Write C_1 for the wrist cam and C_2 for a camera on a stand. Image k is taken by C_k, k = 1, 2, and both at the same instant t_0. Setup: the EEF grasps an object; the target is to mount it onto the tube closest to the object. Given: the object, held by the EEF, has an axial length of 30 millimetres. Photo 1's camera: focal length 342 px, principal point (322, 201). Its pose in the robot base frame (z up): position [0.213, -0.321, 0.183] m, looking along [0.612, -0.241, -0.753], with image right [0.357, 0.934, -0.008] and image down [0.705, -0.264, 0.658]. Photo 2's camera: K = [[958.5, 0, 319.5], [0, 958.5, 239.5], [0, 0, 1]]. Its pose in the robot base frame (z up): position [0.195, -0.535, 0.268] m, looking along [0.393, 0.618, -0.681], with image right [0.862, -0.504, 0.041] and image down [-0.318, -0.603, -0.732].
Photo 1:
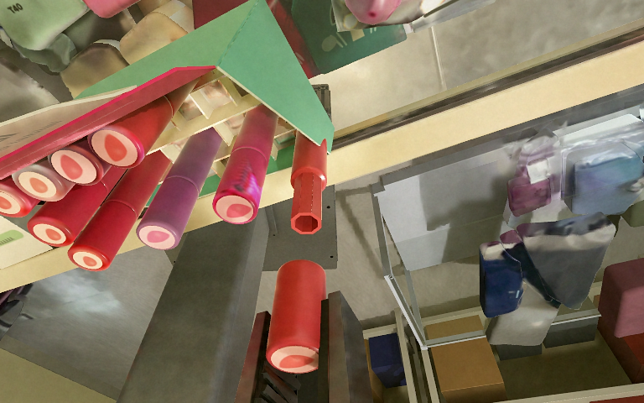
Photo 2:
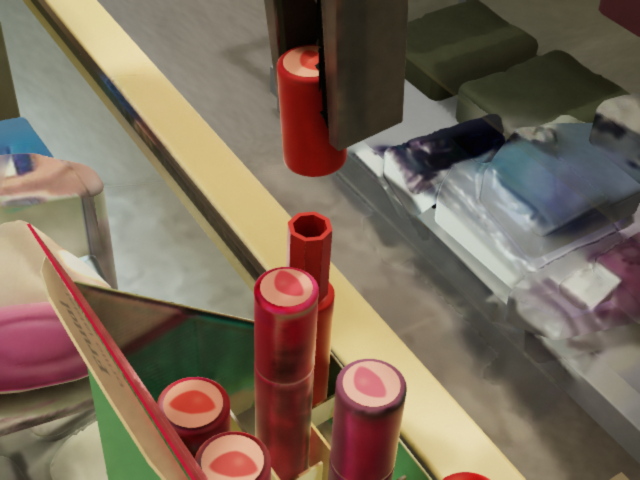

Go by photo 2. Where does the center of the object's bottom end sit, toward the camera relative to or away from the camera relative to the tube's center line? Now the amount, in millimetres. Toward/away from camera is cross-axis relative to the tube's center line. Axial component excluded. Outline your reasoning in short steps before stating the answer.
Photo 2: leading end at (315, 157), tube at (310, 226)
Photo 1: leading end at (301, 275), tube at (306, 223)
Let g be the gap along the axis, d the offset away from photo 2's camera, and s the offset to the right in photo 2
s ≈ 0.5 mm
In photo 2 it looks 18.2 mm out along the axis: 0.74 g + 0.67 d = 18.2
In photo 1 it looks -0.5 mm across the axis (right is positive): 0.99 d - 0.11 s = -0.5
Solving: g = 25.0 mm, d = -0.4 mm
Final answer: toward, 0.4 mm

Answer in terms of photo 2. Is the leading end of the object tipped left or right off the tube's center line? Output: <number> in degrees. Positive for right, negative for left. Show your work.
Leading end at (315, 157)
30 mm back along its center line: (310, 61)
If it were straight, that would be at (319, 61)
The difference has a component of 8.8 px left
At about 4.08 px/mm, that's 8.8 / 4.08 = 2.2 mm
Its tail end leans asin(2.2 / 30) = 4° that way, so its leading end points right
Final answer: +4

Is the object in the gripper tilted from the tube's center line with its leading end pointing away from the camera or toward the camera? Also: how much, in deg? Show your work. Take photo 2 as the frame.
If it were straight, the object would be seen about 52° from end-on
It's seen about 51° from end-on
Its tail end leans 52 - 51 = 1° toward the camera, so its leading end points away from the camera
Final answer: away, 1 degree
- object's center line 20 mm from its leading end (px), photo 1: (298, 327)
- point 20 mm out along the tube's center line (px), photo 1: (303, 263)
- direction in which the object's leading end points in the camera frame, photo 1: [0.01, -0.60, 0.80]
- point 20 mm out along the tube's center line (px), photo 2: (312, 171)
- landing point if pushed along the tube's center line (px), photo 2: (311, 227)
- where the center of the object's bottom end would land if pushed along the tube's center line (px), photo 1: (305, 224)

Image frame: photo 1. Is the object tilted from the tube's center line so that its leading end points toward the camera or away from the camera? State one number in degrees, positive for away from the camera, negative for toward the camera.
+4

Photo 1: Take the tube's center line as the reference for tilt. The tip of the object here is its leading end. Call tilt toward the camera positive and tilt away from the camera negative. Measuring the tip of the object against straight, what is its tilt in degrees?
-4°
